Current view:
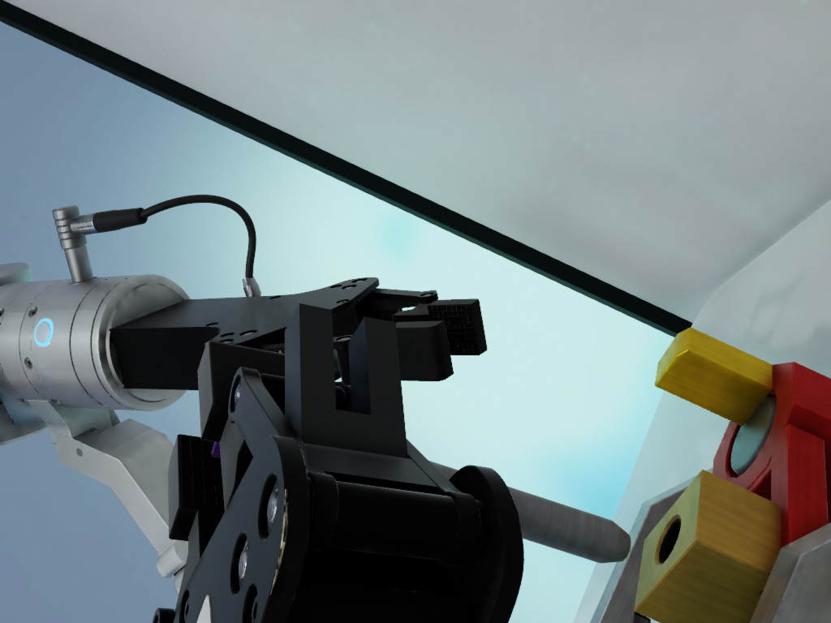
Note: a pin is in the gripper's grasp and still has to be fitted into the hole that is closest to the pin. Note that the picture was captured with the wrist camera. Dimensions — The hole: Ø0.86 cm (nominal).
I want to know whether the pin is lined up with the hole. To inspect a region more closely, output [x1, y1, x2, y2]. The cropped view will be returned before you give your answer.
[470, 373, 720, 623]
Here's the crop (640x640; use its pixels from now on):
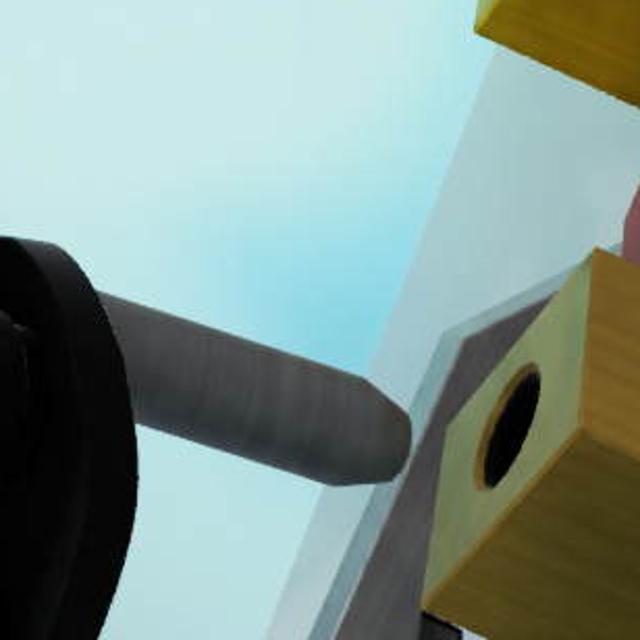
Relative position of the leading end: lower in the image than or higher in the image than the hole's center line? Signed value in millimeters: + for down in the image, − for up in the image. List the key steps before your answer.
Leading end at (397, 447), hole at (508, 428)
Gap along the axis ≈ 8.0 mm
Pushed straight in, it lands at (500, 496)
Its miss has a component of 65.1 px down in the image
Scale that way ≈ 13.99 px/mm
Offset = 65.1 / 13.99 = 4.7 mm
=> 4.7
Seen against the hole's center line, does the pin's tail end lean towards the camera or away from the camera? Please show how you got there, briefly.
If it were straight, the pin would be seen about 76° from end-on
It's seen about 67° from end-on
Its tail end leans 76 - 67 = 9° towards the camera, so its leading end points away from the camera
=> Towards
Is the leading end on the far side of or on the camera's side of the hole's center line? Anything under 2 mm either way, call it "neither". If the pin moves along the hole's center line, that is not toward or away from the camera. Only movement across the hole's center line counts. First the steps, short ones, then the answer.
Leading end at (397, 447), hole at (508, 428)
Gap along the axis ≈ 8.0 mm
Pushed straight in, it lands at (500, 496)
Its miss has a component of 19.8 px towards the camera
Scale that way ≈ 4.07 px/mm
Offset = 19.8 / 4.07 = 4.9 mm
=> Camera's side
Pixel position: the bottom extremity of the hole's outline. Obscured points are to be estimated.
(483, 485)
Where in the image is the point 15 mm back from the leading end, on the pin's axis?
(204, 385)
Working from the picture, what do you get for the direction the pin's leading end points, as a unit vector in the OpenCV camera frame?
[0.94, 0.33, 0.13]
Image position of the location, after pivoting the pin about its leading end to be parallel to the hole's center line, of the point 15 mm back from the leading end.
(206, 356)
